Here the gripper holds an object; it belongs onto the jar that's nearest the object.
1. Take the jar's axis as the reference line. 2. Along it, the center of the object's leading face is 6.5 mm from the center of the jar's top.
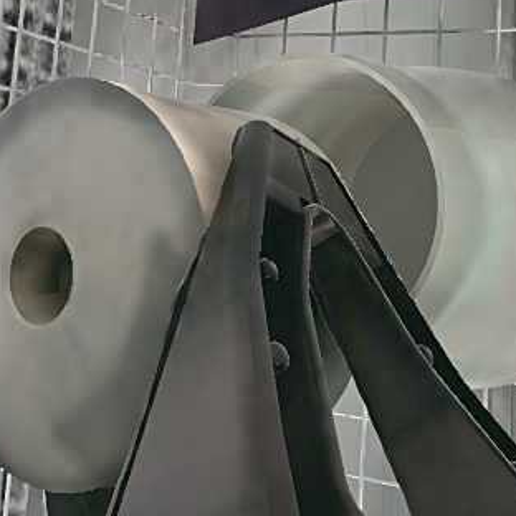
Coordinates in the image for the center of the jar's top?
[295, 200]
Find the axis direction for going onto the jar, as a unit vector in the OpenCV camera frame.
[0.55, 0.19, 0.81]
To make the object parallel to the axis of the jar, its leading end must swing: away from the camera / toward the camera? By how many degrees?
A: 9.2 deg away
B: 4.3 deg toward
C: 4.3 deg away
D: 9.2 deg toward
A
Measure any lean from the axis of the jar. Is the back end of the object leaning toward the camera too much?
No
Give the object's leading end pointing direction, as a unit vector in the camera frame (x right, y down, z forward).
[0.68, 0.18, 0.72]
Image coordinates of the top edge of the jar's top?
[304, 49]
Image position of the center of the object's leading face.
[226, 279]
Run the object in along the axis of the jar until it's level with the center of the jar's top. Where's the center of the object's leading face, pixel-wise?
[247, 279]
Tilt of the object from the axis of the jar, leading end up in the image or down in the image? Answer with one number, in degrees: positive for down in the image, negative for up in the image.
-0.6
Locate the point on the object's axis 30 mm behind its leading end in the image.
[77, 276]
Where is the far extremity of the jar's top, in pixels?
[168, 192]
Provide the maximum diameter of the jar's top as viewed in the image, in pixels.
309 px
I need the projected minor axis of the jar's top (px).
274 px
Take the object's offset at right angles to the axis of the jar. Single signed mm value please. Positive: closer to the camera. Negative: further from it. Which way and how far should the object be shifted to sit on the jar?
7
